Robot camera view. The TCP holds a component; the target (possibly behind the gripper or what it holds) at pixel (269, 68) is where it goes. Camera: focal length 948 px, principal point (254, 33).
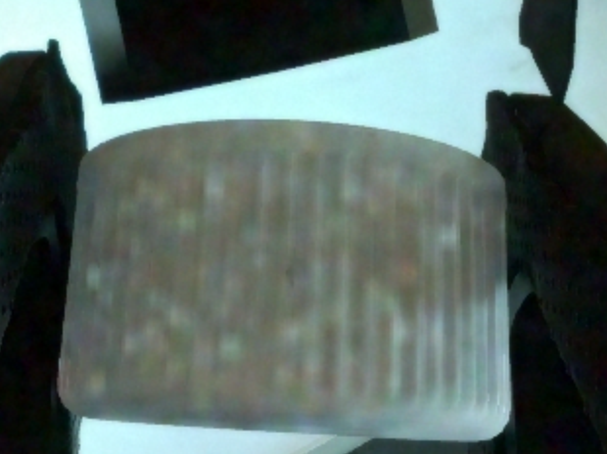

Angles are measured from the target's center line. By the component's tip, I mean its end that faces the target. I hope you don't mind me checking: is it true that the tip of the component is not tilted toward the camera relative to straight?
Yes

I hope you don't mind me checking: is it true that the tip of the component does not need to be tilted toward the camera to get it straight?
No

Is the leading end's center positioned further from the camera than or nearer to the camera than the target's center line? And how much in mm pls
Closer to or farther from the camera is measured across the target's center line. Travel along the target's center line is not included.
Can't tell exactly from this view: somewhere between 15.0 mm nearer and 7.0 mm further. I'd look again from closer, or from another side.

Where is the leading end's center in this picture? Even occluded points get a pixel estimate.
(290, 184)

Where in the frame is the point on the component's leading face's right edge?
(503, 190)

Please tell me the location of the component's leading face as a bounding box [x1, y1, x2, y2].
[79, 117, 504, 228]

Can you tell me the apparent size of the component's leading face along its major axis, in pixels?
425

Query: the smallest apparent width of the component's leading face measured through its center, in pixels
109

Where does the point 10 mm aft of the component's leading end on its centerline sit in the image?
(284, 325)

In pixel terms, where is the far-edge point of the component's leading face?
(281, 227)

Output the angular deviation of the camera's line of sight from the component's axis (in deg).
75

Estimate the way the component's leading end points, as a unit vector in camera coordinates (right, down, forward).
[0.05, -0.92, 0.40]

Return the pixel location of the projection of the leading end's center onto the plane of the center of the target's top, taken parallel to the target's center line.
(264, 69)
